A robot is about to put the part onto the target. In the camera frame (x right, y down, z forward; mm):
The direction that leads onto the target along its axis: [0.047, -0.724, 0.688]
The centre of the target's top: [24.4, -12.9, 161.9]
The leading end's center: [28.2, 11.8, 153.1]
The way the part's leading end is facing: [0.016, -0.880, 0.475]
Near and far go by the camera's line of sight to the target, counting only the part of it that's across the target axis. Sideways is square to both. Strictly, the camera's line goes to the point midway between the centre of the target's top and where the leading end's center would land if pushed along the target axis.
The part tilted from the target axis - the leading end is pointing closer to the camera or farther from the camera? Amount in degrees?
closer, 15°
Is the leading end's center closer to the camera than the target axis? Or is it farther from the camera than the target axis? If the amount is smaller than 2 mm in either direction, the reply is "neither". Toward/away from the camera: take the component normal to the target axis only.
farther
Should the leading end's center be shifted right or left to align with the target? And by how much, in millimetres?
left, 3 mm
